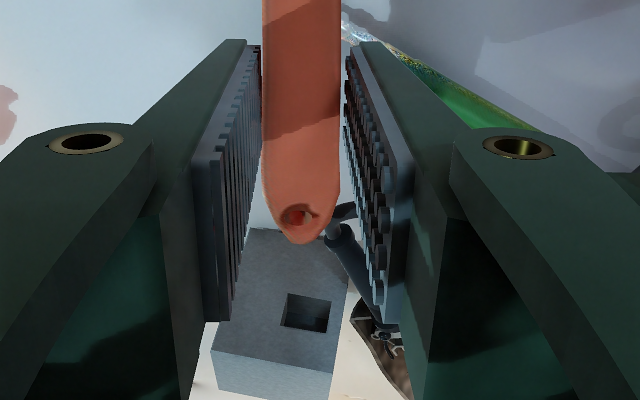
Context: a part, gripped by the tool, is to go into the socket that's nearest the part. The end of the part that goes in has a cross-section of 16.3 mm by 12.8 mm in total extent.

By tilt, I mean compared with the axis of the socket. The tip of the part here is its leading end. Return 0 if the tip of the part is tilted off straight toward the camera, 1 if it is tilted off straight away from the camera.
1

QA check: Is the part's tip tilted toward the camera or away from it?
The tip is tilted 5° away from the camera.

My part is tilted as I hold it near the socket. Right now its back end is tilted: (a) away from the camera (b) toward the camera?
b

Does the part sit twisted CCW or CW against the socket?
It sits twisted 12° CCW.

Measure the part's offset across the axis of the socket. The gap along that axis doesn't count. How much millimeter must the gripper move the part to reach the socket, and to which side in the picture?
3.9 mm to the right

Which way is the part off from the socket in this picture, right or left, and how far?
Left, 3.9 mm

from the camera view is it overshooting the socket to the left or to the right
to the left
